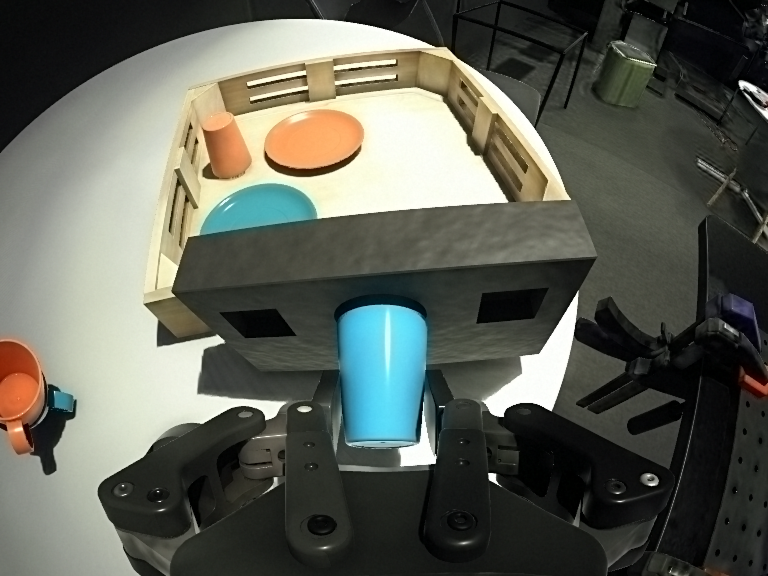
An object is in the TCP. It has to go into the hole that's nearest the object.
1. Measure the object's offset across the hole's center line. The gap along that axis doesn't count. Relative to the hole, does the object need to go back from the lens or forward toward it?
Forward toward the lens, 2.3 mm.
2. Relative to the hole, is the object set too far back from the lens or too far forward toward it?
Too far back from the lens, 2.3 mm.
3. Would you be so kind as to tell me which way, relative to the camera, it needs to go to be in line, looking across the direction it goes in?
Toward the camera
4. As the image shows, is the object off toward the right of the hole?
Yes
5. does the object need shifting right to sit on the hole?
no
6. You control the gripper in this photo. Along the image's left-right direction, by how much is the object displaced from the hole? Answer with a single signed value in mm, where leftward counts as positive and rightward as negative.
-0.7 mm
